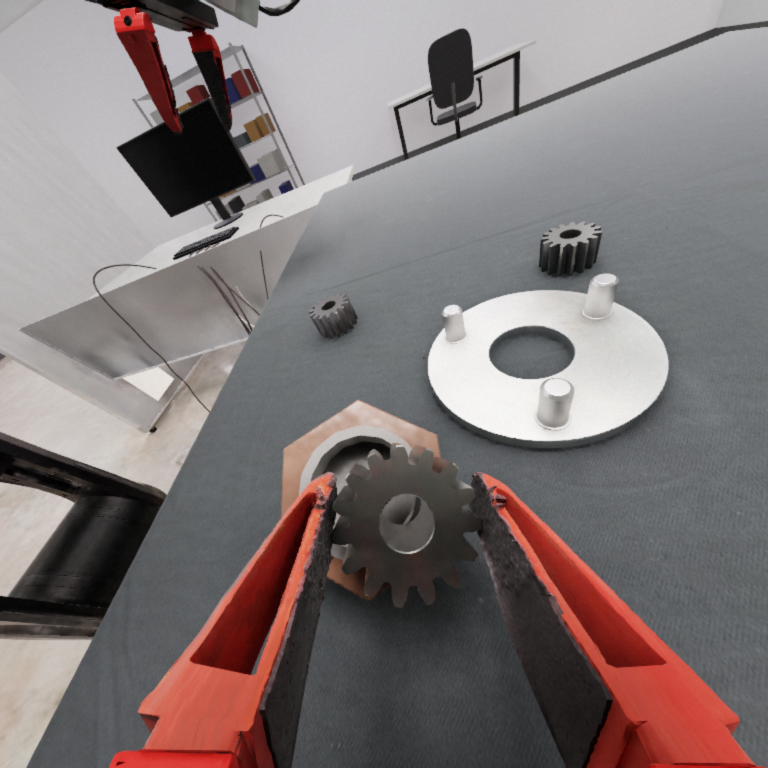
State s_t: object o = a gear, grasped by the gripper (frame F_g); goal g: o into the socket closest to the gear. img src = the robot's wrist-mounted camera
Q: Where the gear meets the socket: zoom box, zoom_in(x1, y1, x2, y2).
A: zoom_in(260, 350, 530, 620)
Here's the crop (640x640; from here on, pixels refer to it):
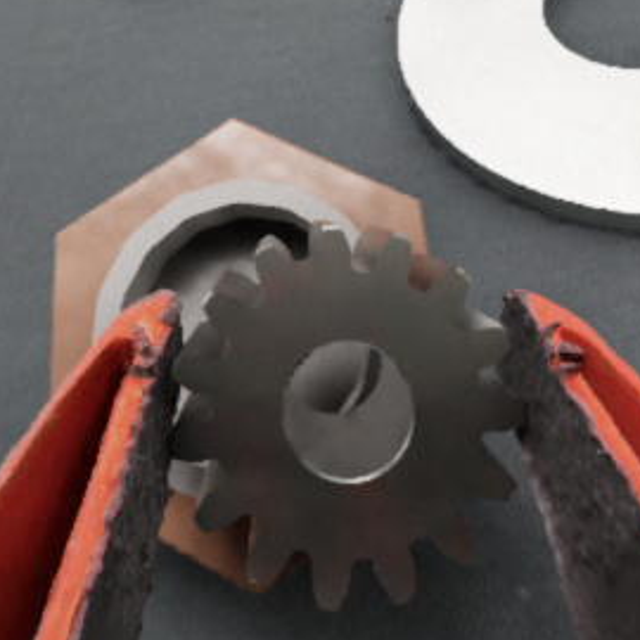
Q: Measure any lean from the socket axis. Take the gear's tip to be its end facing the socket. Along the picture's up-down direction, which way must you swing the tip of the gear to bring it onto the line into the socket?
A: Downward
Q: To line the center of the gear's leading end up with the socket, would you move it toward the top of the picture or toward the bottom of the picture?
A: up
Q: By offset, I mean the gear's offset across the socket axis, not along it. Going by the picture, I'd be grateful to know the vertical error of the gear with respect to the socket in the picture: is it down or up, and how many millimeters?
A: Down, 4.5 mm
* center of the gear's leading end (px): x=332, y=360
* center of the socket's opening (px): x=243, y=330
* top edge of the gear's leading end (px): x=331, y=219
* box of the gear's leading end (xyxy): [195, 220, 470, 511]
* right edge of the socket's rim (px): x=371, y=330
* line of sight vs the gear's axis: 13°
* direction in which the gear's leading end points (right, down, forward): [-0.02, 0.18, 0.98]
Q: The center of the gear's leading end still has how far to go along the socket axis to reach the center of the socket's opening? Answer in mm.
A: Hard to tell from nearly end-on: probably 6 to 20 mm. A side view would help.
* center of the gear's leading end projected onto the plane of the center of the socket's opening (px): x=331, y=359
